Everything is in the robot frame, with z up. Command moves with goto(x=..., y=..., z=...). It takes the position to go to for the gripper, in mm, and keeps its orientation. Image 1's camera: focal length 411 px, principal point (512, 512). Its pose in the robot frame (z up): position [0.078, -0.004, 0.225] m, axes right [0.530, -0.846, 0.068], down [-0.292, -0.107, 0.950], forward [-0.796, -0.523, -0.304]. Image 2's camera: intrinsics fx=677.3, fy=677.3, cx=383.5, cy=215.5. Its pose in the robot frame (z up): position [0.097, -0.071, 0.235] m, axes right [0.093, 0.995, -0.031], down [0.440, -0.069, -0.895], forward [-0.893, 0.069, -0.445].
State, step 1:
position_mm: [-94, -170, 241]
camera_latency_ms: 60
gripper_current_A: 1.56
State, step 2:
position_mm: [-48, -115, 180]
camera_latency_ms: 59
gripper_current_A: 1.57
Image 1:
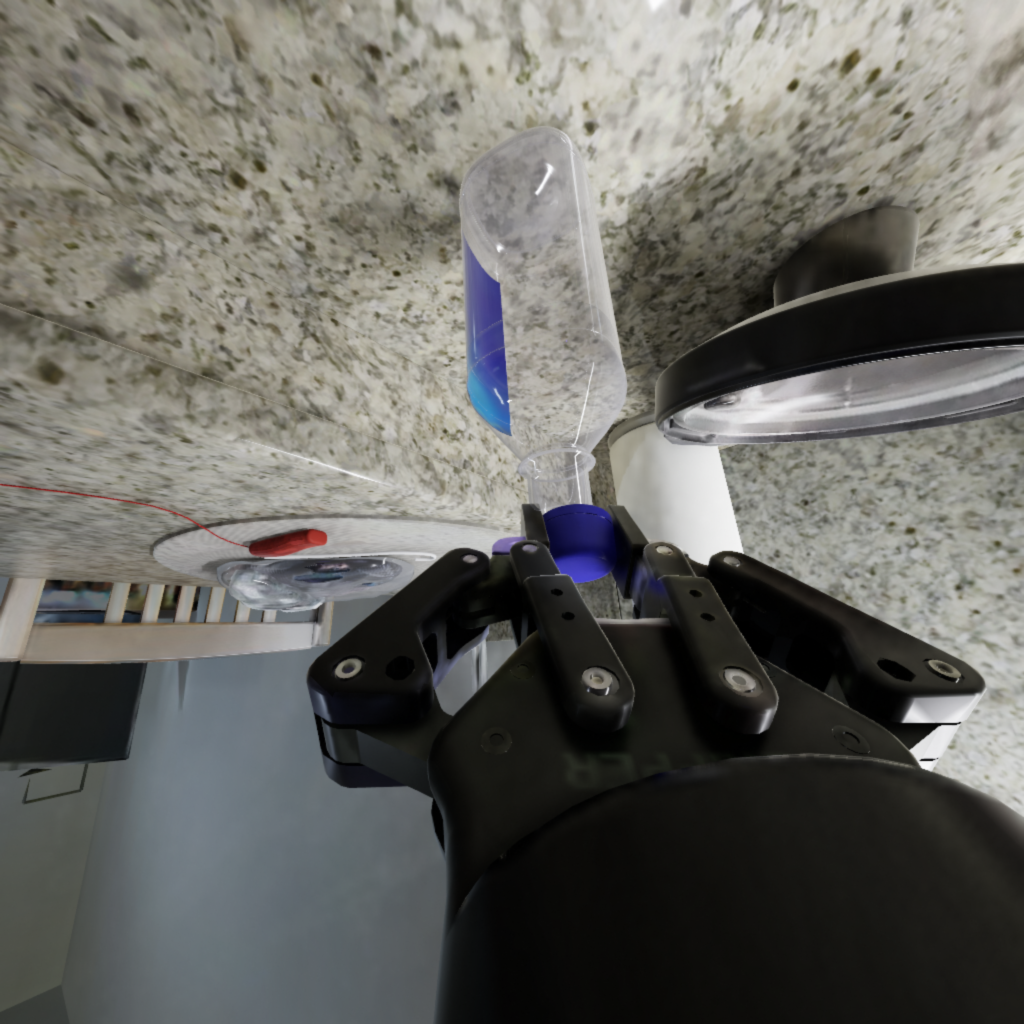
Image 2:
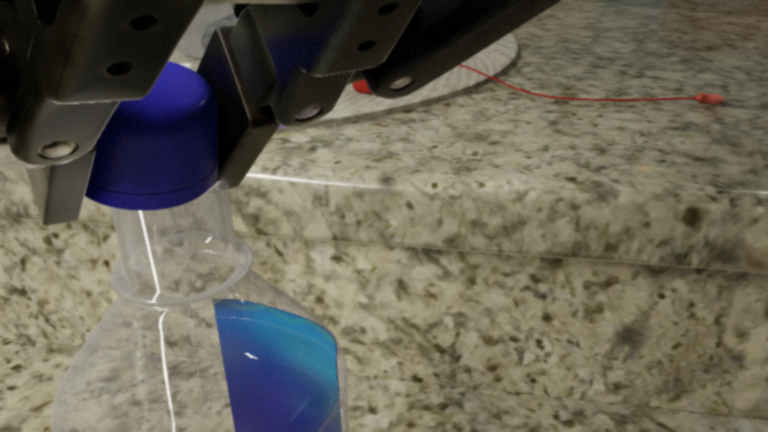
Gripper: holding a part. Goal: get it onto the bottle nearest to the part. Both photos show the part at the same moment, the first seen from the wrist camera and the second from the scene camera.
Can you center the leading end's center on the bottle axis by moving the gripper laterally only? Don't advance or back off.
goto(x=-51, y=-112, z=180)
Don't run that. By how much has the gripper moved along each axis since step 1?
[46, 55, -61]
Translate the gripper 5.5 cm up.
goto(x=-48, y=-115, z=235)
